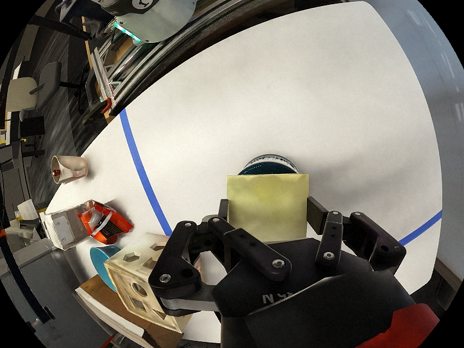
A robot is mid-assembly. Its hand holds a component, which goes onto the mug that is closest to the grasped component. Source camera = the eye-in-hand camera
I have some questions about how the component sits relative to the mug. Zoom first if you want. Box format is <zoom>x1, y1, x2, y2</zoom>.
<zoom>190, 150, 340, 300</zoom>
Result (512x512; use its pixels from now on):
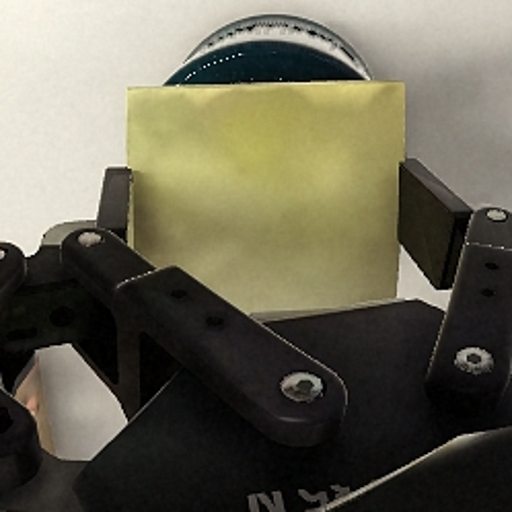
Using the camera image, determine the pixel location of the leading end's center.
[261, 219]
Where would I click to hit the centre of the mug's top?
[265, 187]
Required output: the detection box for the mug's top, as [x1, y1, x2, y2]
[129, 47, 402, 307]
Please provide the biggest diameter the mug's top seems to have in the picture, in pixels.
274
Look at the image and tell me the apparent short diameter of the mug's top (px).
260
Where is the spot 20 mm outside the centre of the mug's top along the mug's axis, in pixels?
[261, 209]
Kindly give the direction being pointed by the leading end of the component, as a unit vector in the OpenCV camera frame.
[0.03, 0.02, 1.00]
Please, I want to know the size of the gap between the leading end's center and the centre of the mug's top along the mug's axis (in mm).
28.6
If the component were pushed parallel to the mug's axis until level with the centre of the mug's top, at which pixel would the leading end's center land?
[266, 186]
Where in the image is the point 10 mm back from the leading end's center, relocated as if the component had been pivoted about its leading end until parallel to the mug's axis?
[259, 233]
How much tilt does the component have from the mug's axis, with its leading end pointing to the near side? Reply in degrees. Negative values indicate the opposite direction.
-12
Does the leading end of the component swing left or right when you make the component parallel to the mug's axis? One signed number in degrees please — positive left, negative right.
-11
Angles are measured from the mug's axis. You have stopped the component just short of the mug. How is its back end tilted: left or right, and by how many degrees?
Right, 11°
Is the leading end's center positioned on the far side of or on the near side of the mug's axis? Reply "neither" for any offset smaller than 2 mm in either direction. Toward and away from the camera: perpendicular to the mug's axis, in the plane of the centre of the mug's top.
neither
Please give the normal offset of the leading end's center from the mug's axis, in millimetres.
0.3
